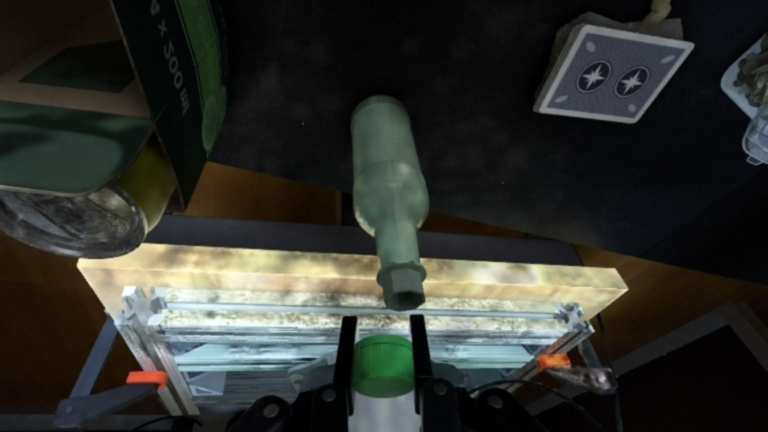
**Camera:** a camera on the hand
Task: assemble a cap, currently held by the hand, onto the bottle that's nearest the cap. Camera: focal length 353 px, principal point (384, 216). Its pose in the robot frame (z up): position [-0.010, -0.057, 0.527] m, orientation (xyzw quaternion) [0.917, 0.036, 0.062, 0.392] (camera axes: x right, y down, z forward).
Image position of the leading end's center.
(383, 349)

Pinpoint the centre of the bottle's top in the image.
(405, 301)

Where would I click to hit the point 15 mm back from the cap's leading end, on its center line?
(384, 385)

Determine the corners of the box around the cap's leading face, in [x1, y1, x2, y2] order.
[353, 334, 414, 362]

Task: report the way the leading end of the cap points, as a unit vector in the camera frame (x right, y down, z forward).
[-0.02, -0.70, 0.72]

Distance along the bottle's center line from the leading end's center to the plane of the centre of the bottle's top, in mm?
25.0 mm

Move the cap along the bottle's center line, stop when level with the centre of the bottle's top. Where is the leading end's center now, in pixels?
(379, 297)

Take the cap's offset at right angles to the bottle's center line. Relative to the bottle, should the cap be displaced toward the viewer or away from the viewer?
Away from the viewer

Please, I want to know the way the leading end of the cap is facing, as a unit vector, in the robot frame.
[0.07, -0.03, -1.00]

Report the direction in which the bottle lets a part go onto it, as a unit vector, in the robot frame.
[0.00, 0.00, -1.00]

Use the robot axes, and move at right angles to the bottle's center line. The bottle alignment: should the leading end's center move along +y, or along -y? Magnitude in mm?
-y, 3.9 mm

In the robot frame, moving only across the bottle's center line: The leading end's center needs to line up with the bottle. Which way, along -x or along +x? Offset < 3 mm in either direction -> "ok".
+x

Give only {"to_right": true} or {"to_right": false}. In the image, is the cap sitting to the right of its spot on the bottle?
{"to_right": false}

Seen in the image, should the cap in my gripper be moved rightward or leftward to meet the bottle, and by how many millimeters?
Rightward, 12.1 mm

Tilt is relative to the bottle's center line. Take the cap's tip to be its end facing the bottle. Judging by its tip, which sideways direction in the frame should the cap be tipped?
Left

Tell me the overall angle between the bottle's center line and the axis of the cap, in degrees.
4°
